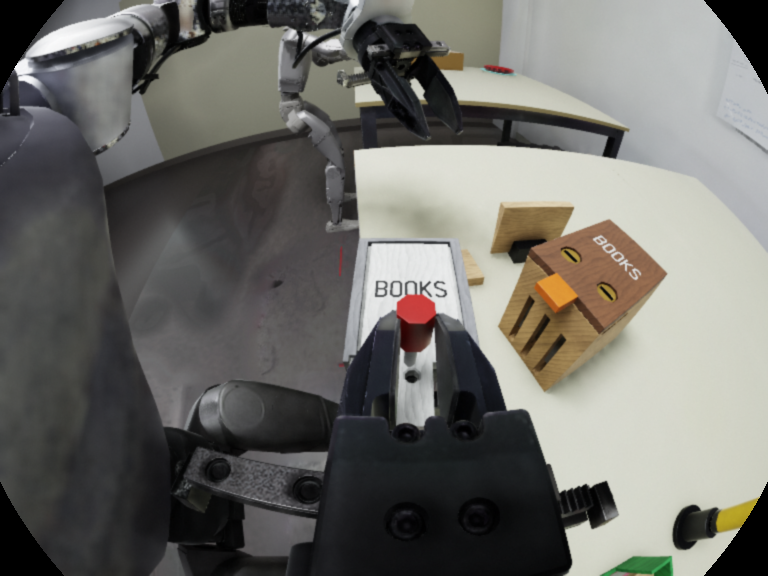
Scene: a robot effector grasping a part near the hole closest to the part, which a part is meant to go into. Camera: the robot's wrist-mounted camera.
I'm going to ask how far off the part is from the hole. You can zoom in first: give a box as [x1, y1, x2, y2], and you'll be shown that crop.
[370, 310, 470, 410]
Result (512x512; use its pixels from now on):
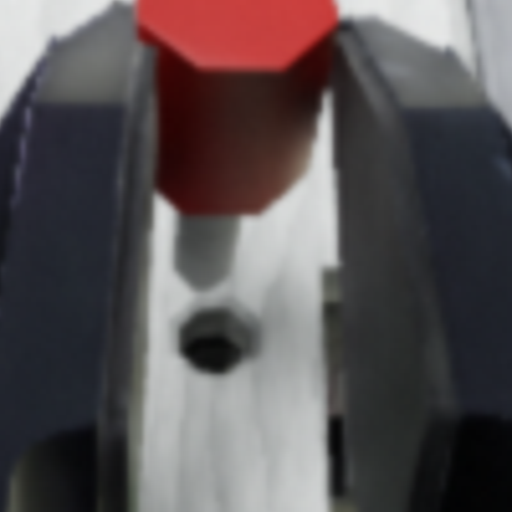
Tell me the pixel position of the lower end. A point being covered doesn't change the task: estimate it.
x=201, y=280
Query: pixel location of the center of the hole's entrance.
x=215, y=336
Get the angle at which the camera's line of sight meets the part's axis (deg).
30°
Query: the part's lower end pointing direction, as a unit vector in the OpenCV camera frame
[0.00, 0.71, 0.71]
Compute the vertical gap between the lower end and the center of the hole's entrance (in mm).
7.4 mm
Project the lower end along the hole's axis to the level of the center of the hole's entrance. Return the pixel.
x=198, y=312
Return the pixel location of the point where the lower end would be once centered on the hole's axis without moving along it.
x=218, y=305
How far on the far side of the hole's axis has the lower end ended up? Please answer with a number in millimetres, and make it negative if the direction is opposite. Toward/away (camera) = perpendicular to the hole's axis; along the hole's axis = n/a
+2.5
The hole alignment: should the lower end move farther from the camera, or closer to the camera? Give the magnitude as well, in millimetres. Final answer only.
closer, 2.5 mm
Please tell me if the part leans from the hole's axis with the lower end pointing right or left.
left
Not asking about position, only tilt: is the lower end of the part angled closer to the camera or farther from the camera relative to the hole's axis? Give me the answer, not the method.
closer
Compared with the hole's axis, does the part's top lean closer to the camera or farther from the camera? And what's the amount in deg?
farther, 4°
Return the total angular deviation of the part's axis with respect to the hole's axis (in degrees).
4°
